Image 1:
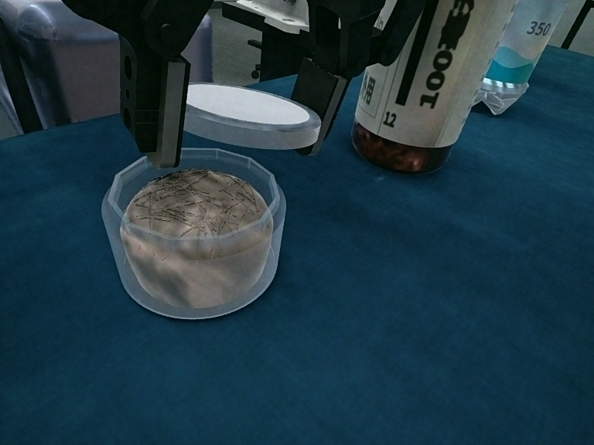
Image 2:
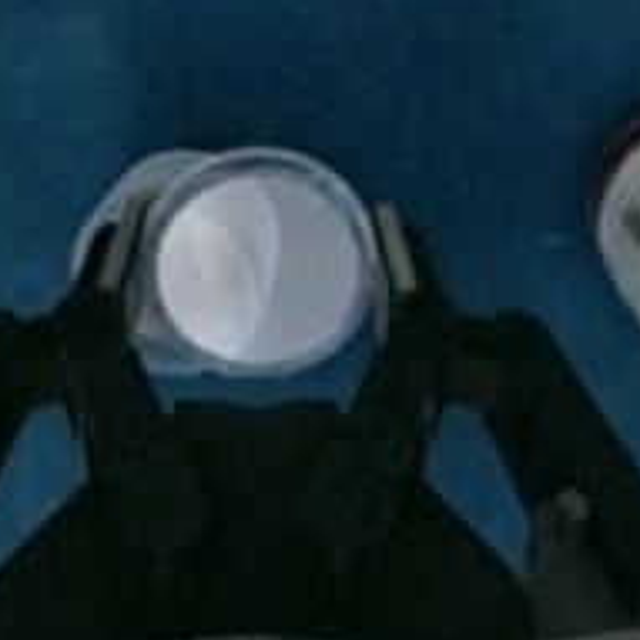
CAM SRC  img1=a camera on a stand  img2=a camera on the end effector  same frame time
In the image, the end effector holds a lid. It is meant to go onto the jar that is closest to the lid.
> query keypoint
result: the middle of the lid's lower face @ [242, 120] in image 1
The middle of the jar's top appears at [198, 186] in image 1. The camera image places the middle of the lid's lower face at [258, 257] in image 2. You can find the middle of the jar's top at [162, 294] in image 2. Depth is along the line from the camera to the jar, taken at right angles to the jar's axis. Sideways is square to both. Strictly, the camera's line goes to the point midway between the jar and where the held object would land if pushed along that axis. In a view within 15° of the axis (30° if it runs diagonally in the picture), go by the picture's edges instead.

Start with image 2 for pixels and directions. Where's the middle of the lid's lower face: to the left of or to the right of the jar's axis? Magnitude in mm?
right, 21.0 mm

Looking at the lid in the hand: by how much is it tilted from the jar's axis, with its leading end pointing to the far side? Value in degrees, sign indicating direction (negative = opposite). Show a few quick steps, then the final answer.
Leading end at [258, 257]
10 mm back along its center line: [258, 277]
If it were straight, that would be at [251, 279]
The difference has a component of 4.2 px to the near side
At about 3.44 px/mm, that's 4.2 / 3.44 = 1.2 mm
Its tail end leans asin(1.2 / 10) = 7° that way, so its leading end points to the far side
Final answer: +7

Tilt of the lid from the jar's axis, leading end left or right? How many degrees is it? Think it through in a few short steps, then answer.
Leading end at [258, 257]
10 mm back along its center line: [258, 277]
If it were straight, that would be at [251, 279]
The difference has a component of 5.1 px right
At about 3.96 px/mm, that's 5.1 / 3.96 = 1.3 mm
Its tail end leans asin(1.3 / 10) = 7° that way, so its leading end points left
Final answer: left, 7°

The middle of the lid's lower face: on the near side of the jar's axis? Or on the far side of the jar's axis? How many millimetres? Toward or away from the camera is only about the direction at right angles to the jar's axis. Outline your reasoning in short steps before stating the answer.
Image 2: leading end at [258, 257], jar at [162, 294]
Image 1: leading end at [242, 120], jar at [198, 186]
Let g be the gap along the axis, d the offset away from image 2's camera, and s the offset to the right in image 2
s ≈ 21.0 mm
In image 2 it looks -18.3 mm out along the axis: 0.63 g + 0.78 d - 0.06 s = -18.3
In image 1 it looks 25.6 mm out along the axis: 0.83 g - 0.55 d + 0.05 s = 25.6
Solving: g = 9.8 mm, d = -29.8 mm
Final answer: near side, 29.8 mm
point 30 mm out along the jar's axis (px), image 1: [193, 98]
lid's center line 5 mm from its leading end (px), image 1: [244, 107]
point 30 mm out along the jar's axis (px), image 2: [127, 367]
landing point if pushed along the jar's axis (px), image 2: [264, 237]
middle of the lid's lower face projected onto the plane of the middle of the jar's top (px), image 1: [241, 142]

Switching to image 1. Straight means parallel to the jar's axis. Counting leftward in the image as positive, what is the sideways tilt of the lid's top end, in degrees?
-6°

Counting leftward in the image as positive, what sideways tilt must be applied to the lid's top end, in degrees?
6°

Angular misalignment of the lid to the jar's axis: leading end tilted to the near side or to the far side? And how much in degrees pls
near side, 8°

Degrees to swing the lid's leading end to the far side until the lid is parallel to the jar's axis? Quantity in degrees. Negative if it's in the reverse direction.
+8

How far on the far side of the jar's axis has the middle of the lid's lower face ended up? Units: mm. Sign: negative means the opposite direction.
+32.8

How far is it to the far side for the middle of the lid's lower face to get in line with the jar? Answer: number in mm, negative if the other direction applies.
-32.8
